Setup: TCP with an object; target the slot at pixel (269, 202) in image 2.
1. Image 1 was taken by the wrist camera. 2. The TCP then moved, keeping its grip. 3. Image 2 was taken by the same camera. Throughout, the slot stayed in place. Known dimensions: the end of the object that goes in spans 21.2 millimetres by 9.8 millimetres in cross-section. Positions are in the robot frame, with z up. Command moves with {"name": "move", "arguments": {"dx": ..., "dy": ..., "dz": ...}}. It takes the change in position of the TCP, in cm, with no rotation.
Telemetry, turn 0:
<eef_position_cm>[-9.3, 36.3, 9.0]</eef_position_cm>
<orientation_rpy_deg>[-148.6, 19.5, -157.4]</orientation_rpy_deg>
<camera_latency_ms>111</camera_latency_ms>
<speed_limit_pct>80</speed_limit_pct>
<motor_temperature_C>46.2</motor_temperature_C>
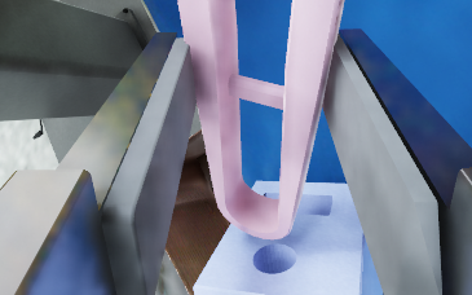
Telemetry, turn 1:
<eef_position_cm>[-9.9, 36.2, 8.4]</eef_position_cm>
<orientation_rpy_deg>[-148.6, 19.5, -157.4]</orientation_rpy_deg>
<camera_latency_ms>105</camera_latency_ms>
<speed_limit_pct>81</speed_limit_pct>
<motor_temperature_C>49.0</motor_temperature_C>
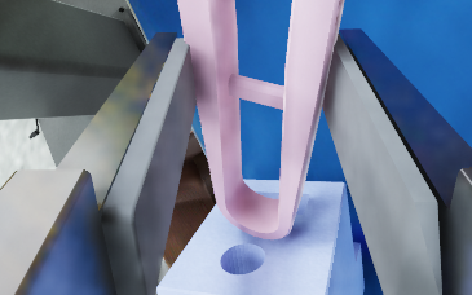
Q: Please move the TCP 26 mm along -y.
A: {"name": "move", "arguments": {"dx": 0.0, "dy": -2.6, "dz": 0.0}}
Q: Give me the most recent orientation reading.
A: [-148.6, 19.5, -157.4]
